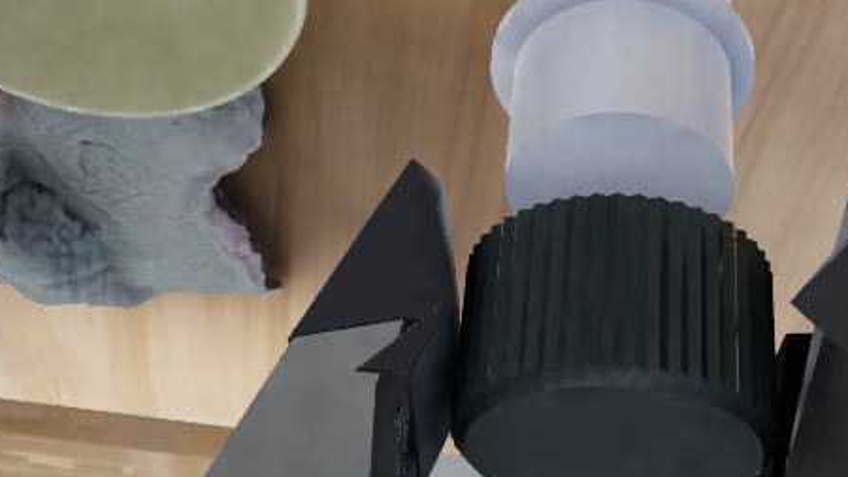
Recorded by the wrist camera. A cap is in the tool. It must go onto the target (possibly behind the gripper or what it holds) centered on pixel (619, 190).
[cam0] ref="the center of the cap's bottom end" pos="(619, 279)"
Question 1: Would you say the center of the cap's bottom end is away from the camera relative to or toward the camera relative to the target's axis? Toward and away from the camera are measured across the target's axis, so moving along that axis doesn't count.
toward

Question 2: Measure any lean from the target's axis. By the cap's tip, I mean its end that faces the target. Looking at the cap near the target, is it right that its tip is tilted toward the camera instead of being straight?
Yes

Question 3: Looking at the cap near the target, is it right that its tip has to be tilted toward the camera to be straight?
No

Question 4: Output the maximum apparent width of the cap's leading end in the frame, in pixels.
305

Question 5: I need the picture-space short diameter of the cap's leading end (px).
160

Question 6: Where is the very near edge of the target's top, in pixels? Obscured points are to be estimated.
(621, 111)

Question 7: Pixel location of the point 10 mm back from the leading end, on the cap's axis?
(616, 366)

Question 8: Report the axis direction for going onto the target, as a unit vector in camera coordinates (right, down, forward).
[0.04, -0.77, 0.64]

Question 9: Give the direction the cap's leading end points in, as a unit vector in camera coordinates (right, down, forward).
[0.04, -0.81, 0.58]

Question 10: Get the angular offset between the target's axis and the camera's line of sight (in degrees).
50

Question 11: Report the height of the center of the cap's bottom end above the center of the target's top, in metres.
0.016

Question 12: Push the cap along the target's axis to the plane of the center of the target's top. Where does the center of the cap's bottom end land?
(622, 160)

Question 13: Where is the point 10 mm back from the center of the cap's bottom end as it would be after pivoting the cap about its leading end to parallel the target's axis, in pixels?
(616, 362)

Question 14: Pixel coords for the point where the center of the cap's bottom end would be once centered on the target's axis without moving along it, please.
(615, 308)

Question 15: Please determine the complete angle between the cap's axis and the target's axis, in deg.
4
